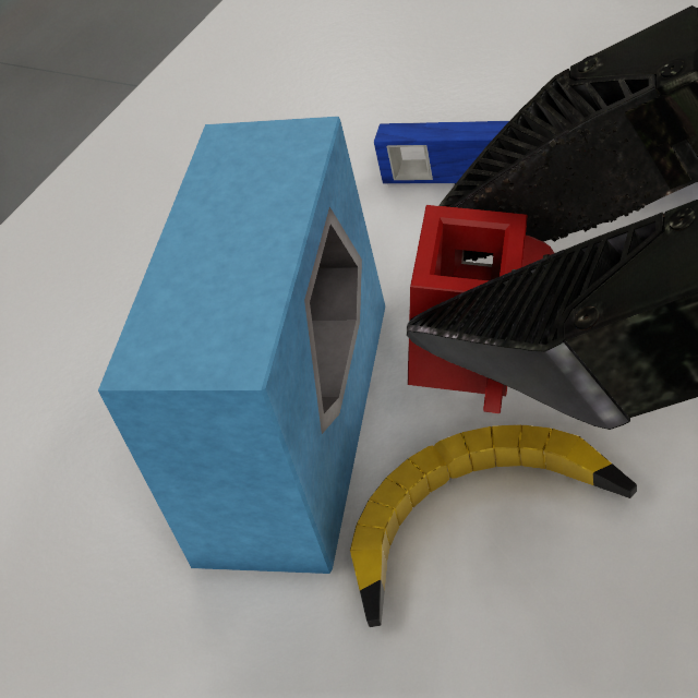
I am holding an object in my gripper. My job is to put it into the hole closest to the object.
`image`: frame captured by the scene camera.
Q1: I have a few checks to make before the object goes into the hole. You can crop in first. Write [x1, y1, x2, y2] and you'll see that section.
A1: [140, 90, 570, 520]
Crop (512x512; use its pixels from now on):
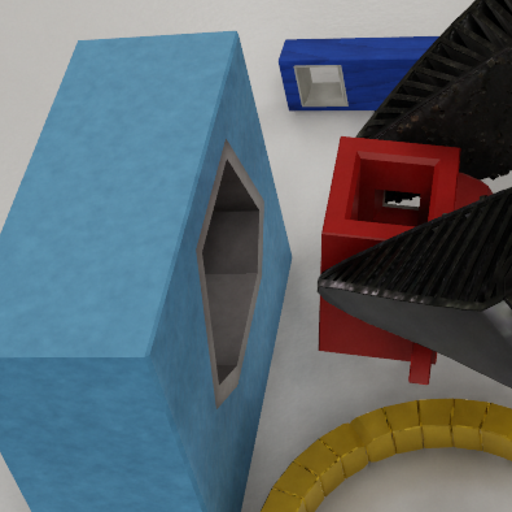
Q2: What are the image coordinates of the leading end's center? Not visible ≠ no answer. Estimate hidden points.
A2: [329, 244]
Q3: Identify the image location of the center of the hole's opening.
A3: [231, 263]
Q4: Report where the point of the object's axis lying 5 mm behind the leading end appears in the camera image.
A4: [353, 247]
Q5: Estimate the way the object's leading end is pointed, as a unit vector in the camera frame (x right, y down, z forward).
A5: [-0.99, -0.11, 0.13]
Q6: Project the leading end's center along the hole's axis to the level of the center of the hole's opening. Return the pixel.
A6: [216, 247]
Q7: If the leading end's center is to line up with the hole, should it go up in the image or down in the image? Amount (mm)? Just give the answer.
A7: 3.5 mm down
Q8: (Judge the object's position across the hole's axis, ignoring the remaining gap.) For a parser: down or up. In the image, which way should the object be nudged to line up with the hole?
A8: down
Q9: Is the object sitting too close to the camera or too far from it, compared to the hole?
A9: Too close
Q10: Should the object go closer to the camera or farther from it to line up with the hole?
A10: Farther
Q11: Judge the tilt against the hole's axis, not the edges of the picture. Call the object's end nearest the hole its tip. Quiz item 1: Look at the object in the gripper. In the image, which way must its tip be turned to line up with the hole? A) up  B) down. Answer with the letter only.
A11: B
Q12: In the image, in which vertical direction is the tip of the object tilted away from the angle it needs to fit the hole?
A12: Up
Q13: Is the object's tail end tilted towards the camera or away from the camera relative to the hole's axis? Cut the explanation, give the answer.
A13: Away
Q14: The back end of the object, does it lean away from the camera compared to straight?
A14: Yes
